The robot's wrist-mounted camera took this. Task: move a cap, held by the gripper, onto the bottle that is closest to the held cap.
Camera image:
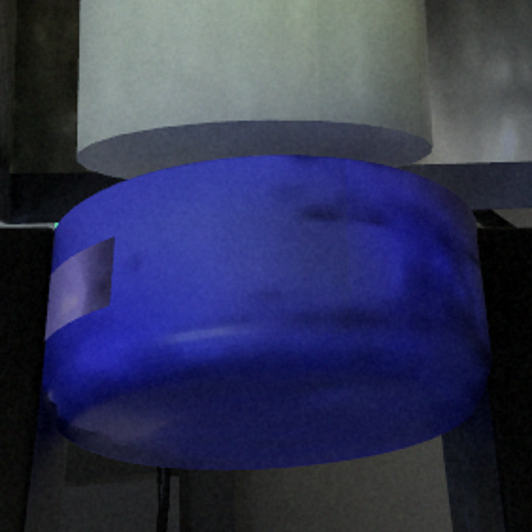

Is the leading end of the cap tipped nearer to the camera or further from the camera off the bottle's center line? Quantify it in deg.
Further, 17 deg
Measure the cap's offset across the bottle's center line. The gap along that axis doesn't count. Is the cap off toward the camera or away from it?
toward
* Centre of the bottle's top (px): (257, 158)
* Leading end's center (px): (266, 243)
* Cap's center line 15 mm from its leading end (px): (270, 400)
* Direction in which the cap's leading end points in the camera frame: [-0.06, -0.86, 0.51]
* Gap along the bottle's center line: 9.5 mm
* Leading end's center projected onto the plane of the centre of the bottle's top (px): (263, 145)
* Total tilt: 17 deg
